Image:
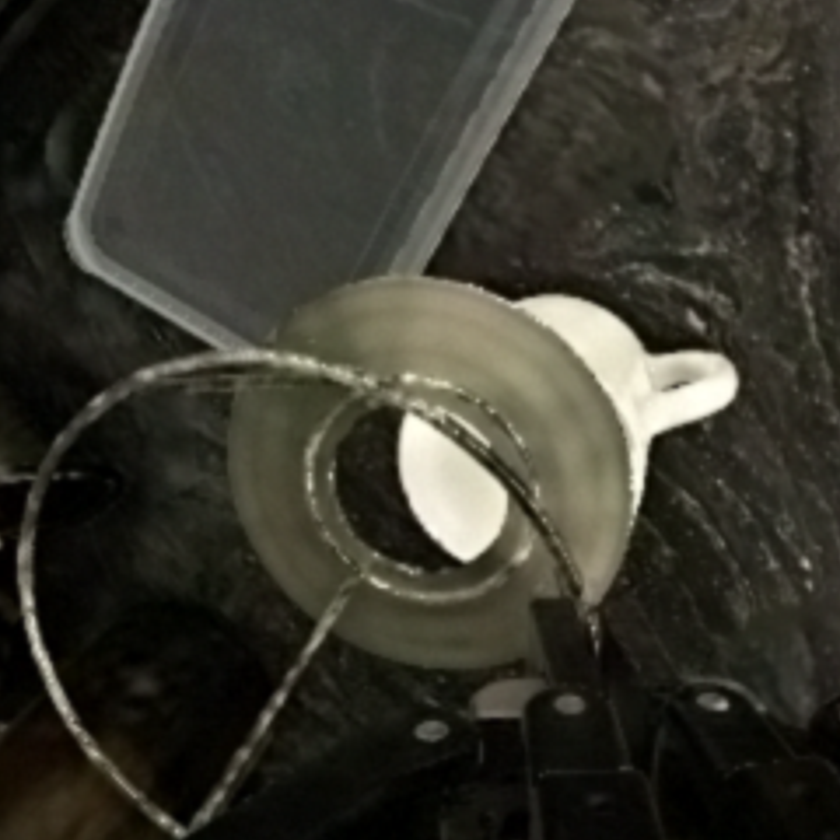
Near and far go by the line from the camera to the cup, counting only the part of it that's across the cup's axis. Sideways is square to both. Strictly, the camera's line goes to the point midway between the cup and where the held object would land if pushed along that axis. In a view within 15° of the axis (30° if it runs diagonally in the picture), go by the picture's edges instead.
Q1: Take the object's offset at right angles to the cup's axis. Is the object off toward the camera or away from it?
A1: toward
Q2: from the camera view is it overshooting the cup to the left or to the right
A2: to the left
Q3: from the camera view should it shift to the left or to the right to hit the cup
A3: to the right
